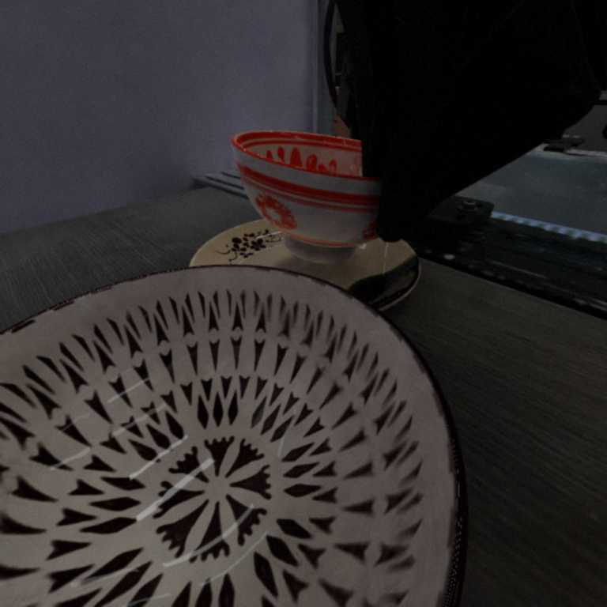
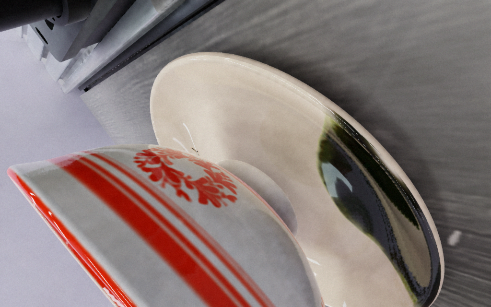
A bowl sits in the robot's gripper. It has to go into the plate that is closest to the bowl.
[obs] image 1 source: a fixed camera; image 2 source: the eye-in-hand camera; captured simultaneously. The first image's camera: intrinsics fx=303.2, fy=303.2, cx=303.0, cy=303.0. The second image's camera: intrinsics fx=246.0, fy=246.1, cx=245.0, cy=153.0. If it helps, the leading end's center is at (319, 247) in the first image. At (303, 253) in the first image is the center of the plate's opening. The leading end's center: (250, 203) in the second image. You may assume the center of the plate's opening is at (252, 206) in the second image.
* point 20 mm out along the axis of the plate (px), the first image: (302, 225)
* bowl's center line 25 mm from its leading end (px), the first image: (325, 210)
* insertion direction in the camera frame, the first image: [0.02, 0.81, 0.58]
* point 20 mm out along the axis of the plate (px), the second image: (226, 236)
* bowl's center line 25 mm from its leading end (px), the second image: (214, 243)
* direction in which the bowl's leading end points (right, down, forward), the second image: [0.58, -0.51, 0.64]
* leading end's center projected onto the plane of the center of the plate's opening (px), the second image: (256, 196)
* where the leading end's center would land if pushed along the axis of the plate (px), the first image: (319, 252)
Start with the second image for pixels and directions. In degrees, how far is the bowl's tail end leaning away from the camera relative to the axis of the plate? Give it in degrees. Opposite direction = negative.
-8.1
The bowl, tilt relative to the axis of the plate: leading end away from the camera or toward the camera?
away
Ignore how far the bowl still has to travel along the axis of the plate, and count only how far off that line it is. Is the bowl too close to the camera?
Yes.
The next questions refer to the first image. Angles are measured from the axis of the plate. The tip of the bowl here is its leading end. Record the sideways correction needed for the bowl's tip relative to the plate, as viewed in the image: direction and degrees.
Right, 8.1°
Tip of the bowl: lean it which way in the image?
Right
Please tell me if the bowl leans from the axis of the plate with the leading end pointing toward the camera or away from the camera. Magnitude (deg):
0.5° away
